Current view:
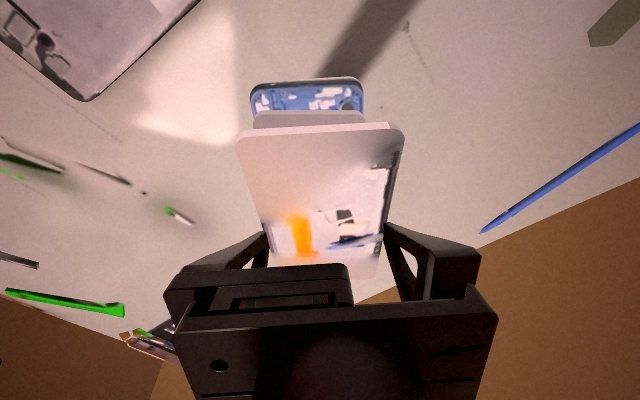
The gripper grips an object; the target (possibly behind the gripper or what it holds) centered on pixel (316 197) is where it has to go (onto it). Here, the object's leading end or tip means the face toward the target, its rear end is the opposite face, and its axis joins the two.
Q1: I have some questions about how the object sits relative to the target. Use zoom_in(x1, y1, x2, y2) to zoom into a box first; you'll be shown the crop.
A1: zoom_in(150, 0, 520, 370)
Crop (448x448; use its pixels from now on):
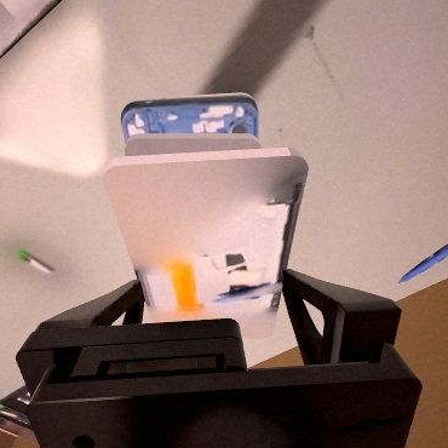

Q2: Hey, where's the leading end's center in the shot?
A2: (211, 270)

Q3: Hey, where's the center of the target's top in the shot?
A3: (201, 239)

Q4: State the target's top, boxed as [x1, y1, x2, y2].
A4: [126, 137, 261, 309]

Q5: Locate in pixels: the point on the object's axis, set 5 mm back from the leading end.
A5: (211, 277)

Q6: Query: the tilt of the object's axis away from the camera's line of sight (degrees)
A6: 52.8°

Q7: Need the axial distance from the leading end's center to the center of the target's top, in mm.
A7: 41.7 mm

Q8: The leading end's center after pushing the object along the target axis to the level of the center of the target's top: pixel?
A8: (208, 224)

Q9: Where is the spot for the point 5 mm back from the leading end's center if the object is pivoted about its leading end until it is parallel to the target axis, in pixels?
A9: (211, 276)

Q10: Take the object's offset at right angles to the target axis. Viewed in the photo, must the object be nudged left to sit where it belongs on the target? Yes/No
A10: Yes

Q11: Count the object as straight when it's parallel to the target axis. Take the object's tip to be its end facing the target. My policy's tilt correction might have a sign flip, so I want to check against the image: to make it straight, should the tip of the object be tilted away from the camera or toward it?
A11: The tip should be tilted away from the camera.

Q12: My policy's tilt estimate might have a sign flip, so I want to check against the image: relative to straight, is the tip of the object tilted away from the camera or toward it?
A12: The tip is tilted toward the camera.

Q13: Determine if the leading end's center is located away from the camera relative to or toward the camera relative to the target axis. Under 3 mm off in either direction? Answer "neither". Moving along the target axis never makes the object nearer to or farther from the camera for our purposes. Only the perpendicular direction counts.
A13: Toward

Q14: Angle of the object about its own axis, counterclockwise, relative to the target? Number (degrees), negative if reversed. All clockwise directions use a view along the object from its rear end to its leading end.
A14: -0.3

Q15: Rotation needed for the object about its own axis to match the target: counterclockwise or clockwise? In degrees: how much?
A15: Counterclockwise, 0.3°
